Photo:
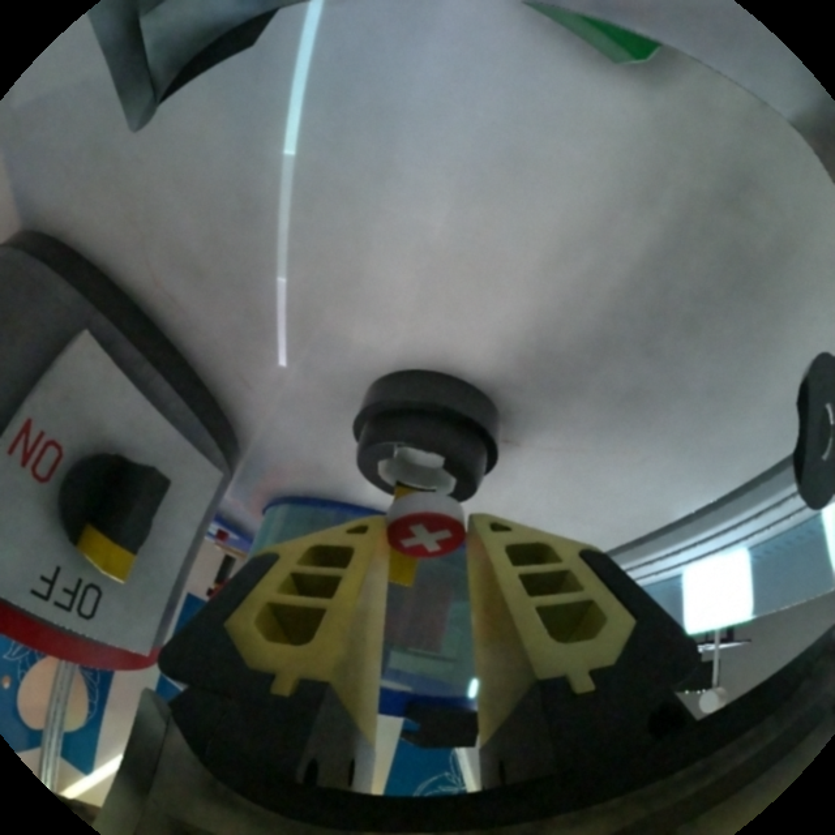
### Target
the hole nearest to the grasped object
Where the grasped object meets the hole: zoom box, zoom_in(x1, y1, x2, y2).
zoom_in(340, 380, 560, 600)
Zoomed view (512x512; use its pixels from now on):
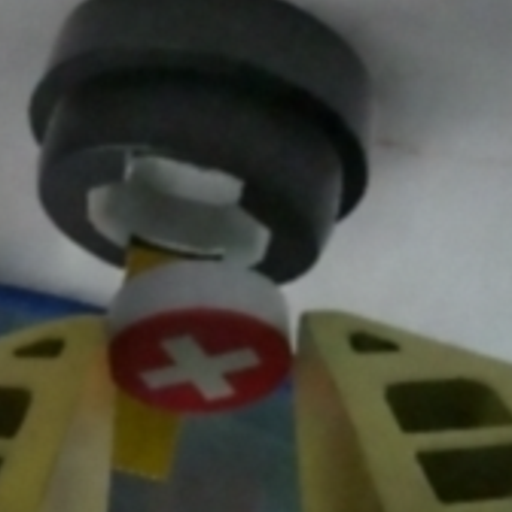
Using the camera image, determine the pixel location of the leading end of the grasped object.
(198, 315)
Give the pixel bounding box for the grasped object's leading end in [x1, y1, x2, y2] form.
[109, 258, 288, 362]
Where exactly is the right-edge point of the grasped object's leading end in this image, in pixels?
(286, 321)
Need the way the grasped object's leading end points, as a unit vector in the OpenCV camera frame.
[0.00, -0.62, 0.78]
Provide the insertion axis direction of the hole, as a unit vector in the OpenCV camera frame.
[0.22, -0.78, 0.59]
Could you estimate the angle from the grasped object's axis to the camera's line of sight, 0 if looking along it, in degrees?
53.8 deg
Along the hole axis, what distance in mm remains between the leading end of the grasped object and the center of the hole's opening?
15.7 mm
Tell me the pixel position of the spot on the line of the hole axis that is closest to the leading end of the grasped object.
(149, 326)
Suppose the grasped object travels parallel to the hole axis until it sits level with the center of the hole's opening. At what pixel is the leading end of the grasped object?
(224, 206)
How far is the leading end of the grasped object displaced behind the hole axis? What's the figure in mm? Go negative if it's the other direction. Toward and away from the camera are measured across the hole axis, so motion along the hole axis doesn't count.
-8.3
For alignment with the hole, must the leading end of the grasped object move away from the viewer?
Yes
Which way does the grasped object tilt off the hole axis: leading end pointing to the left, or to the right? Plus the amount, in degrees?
Left, 10.7 deg
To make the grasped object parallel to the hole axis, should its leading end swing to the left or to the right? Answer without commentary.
Right
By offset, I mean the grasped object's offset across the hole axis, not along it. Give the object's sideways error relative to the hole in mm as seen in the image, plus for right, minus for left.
+5.7 mm
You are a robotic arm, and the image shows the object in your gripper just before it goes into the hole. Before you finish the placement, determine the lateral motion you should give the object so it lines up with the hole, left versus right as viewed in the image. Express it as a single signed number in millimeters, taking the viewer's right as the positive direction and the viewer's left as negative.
-5.7 mm
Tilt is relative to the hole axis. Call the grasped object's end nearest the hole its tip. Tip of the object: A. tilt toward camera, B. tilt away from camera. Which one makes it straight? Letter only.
A
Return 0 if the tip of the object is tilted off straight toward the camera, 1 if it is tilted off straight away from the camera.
1
